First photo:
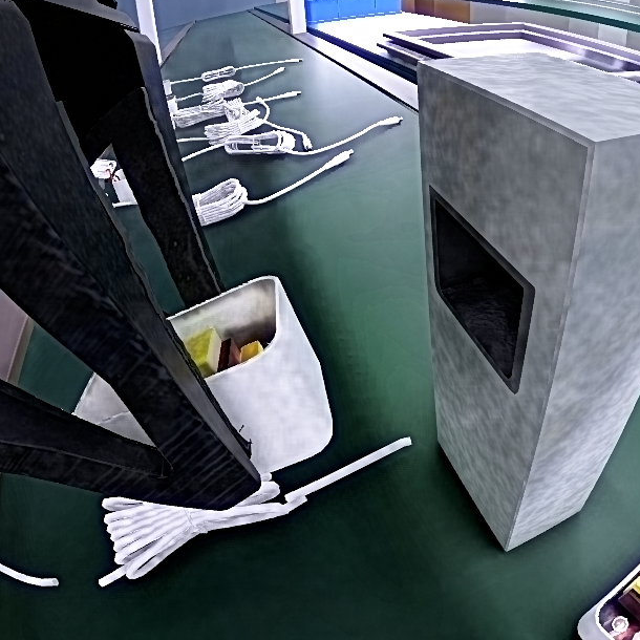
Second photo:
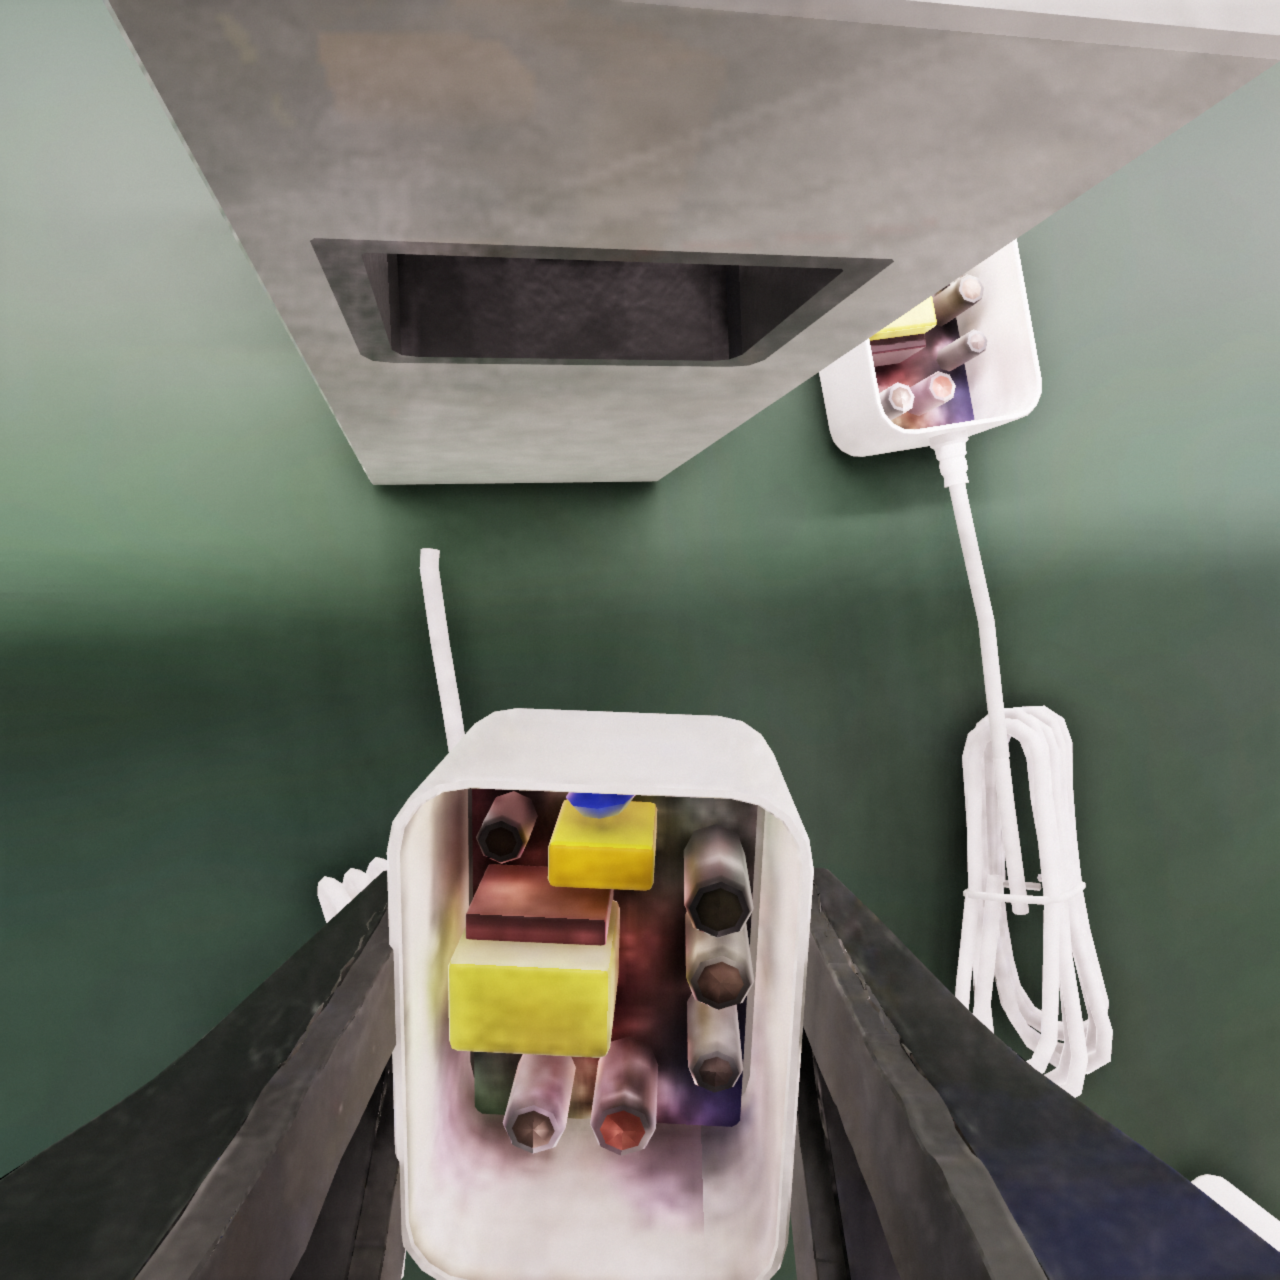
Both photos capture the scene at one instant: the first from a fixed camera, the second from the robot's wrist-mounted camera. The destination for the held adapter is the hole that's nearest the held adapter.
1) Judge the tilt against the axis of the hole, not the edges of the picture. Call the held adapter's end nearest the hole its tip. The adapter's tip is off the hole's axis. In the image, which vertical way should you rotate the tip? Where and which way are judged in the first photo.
Down

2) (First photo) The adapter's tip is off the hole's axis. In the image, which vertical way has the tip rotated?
Up

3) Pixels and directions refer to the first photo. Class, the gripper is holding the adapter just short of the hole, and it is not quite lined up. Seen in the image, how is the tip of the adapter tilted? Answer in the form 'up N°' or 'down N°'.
up 6.3°

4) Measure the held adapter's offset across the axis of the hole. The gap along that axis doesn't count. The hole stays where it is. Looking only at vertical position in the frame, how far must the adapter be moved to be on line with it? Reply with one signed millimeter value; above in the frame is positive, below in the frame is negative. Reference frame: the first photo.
+1.8 mm

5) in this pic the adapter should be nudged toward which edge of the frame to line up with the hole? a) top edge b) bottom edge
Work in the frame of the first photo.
a

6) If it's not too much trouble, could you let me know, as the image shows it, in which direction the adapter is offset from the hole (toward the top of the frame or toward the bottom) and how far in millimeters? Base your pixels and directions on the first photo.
Toward the bottom of the frame, 1.8 mm

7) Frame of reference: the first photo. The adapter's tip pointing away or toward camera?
toward

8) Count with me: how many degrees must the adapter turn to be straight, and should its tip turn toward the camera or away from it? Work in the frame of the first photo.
8.7 degrees, away from the camera.

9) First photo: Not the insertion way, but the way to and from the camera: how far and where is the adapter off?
0.8 mm too far from the camera

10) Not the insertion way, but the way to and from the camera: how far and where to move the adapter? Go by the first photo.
0.8 mm closer to the camera
